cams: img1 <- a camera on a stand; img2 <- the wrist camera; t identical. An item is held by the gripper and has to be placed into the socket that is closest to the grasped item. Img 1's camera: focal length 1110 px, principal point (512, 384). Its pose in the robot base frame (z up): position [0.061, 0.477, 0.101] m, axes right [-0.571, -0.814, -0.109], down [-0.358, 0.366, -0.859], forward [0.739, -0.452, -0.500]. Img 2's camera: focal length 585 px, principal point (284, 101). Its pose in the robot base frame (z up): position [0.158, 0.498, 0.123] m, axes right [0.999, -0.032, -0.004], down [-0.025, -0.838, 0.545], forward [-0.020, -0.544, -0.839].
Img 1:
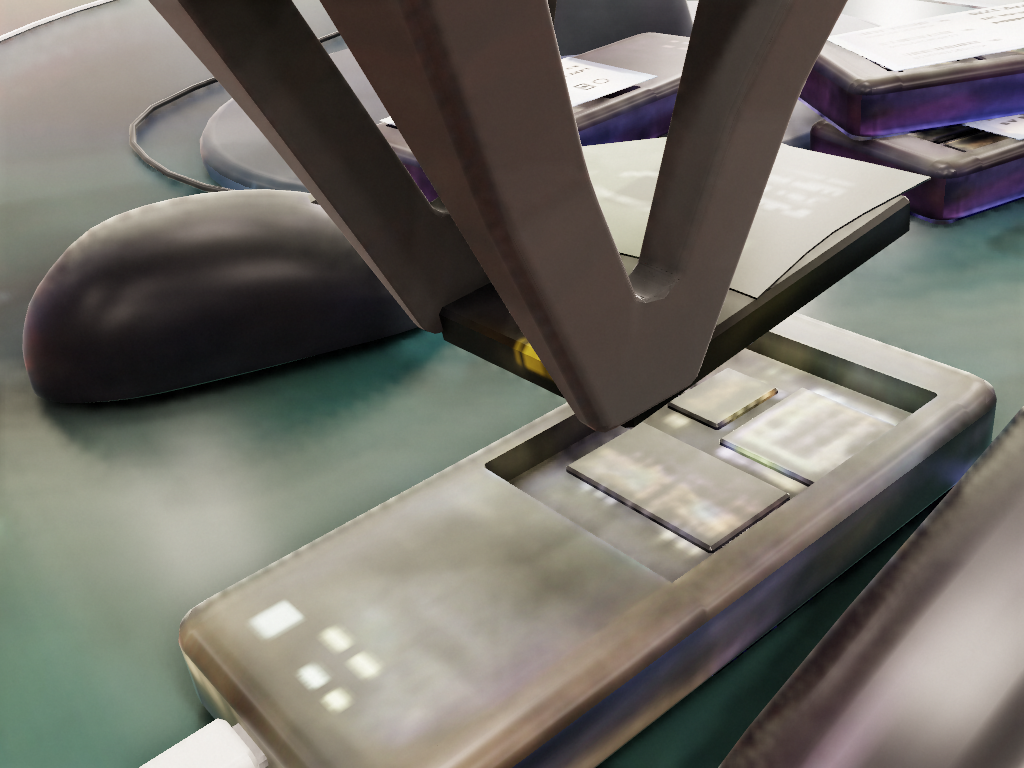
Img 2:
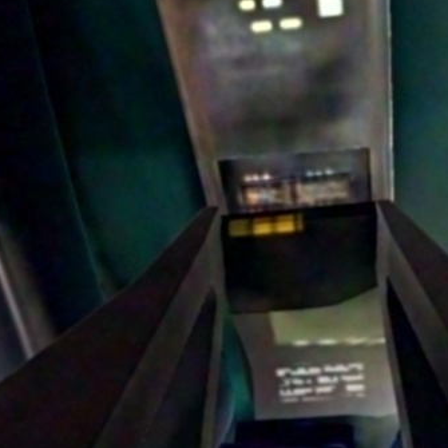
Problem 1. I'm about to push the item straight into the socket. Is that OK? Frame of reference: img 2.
Not yet. Tilt the item's rear end 5.3 degrees to the far side, pivoting on its leading end. Shift the item 5 mm to the far side. Then push it straight in.
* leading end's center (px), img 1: (678, 287)
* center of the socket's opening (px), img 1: (712, 429)
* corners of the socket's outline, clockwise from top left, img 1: (479, 466), (741, 320), (941, 394), (672, 584)
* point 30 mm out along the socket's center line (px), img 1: (708, 234)
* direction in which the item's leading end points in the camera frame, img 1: [0.18, 0.82, 0.54]
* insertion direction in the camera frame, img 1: [0.11, 0.86, 0.50]
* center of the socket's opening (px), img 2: (303, 237)
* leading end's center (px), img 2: (309, 301)
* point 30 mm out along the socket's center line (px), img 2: (307, 339)
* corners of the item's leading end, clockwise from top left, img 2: (212, 213), (379, 198), (390, 375), (251, 385)
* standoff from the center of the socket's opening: 24 mm
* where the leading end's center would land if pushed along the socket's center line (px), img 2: (306, 223)
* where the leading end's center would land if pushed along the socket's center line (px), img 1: (683, 441)
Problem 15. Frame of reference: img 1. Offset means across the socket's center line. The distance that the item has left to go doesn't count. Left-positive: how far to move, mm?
-4 mm
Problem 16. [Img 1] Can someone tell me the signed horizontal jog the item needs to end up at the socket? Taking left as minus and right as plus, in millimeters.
+4 mm
